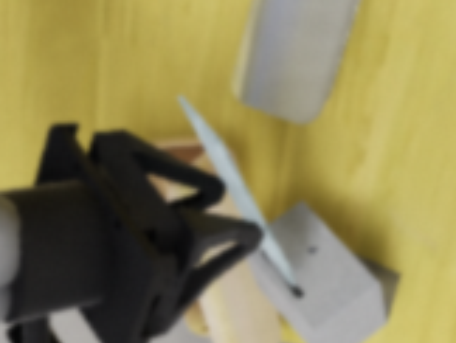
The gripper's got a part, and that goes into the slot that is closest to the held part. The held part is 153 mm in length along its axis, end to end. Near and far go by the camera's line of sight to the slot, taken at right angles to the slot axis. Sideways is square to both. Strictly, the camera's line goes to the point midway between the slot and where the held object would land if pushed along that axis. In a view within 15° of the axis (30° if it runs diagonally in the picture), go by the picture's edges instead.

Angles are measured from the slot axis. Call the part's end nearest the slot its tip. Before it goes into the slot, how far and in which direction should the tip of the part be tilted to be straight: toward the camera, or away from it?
2.9° toward the camera
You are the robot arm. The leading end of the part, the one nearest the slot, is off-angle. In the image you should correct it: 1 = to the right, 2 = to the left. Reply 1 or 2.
2
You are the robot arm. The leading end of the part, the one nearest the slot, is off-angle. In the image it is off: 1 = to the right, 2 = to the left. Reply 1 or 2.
1
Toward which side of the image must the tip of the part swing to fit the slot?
Left
